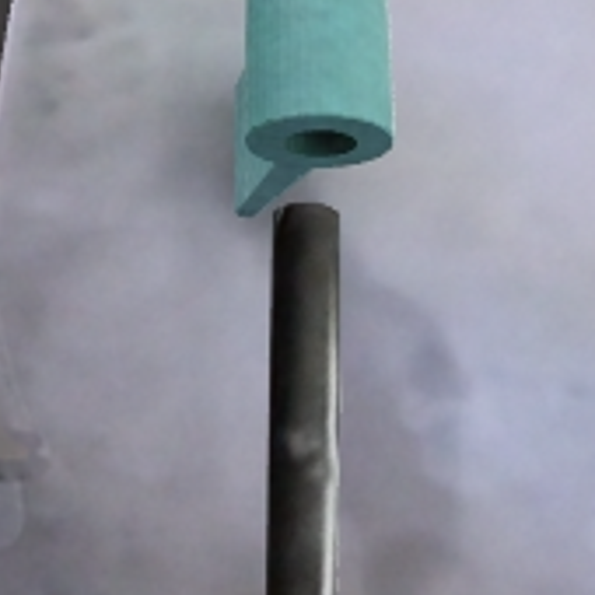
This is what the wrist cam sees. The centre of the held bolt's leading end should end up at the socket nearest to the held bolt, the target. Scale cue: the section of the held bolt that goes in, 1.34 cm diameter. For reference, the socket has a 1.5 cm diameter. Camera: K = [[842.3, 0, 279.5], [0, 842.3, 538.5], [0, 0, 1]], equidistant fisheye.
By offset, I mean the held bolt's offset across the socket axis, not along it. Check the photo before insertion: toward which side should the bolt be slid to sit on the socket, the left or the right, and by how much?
The right, 2.9 mm
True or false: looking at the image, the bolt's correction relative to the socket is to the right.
True
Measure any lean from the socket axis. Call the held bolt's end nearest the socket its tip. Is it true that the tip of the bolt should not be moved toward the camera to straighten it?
No
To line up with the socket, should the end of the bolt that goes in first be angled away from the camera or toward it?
toward
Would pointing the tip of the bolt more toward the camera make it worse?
No
